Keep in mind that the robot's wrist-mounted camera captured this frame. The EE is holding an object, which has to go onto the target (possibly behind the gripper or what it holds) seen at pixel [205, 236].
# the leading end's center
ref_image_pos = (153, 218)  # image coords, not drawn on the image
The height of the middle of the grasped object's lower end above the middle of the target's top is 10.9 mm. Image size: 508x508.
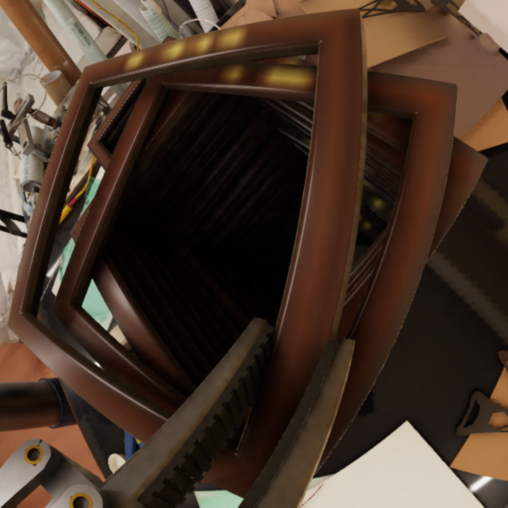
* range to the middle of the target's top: 14.4 cm
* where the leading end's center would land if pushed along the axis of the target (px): (168, 224)
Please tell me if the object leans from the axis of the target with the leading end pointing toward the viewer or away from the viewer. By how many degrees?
1° away
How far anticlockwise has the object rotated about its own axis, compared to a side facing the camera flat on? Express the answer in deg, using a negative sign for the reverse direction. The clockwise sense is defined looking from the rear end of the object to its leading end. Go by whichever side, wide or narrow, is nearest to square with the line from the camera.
6
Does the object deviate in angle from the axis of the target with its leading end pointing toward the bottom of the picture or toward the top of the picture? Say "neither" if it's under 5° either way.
neither
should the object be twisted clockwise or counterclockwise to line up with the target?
clockwise
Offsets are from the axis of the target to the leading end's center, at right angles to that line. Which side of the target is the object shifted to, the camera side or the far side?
The far side, 22.8 mm.
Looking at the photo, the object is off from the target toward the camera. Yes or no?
No
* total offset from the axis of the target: 22.8 mm
